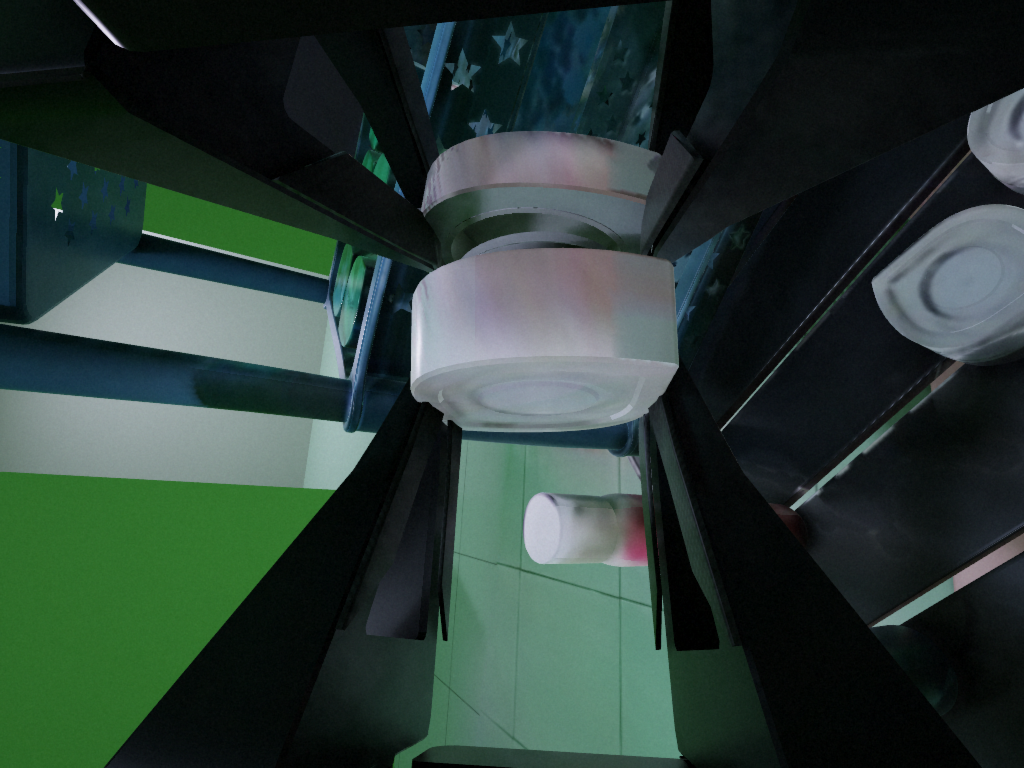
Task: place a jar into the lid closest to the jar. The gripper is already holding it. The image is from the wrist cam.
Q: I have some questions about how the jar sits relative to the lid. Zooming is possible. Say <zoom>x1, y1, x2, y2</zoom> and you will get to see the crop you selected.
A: <zoom>360, 120, 660, 420</zoom>
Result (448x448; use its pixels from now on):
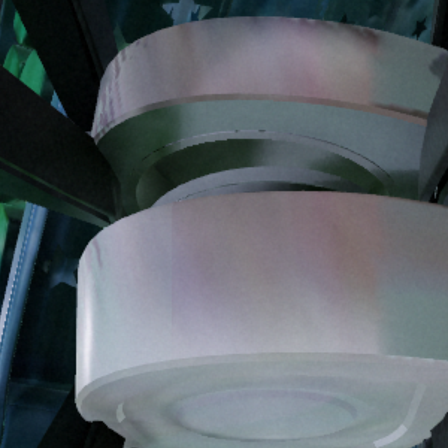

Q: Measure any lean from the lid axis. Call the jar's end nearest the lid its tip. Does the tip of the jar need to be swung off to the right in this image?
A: Yes.

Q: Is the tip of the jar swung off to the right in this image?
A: No.

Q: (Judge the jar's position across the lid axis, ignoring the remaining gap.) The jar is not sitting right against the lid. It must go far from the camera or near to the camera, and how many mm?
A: Far from the camera, by 2 mm.

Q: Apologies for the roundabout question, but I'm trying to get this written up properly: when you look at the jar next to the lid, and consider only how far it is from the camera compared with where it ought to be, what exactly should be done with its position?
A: Move it farther from the camera

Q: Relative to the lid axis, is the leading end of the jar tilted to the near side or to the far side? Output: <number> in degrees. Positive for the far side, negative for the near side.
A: 4

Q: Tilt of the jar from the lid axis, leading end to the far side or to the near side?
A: Far side

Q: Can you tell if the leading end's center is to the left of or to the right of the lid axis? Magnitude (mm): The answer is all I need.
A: Right, 1 mm
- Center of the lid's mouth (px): [262, 212]
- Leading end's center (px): [264, 237]
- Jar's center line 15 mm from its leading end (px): [266, 334]
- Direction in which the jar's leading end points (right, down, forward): [0.00, -0.96, 0.30]
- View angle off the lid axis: 63 degrees
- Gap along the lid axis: 5 mm
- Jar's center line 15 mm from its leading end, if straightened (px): [256, 336]
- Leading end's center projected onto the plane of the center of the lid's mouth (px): [267, 204]
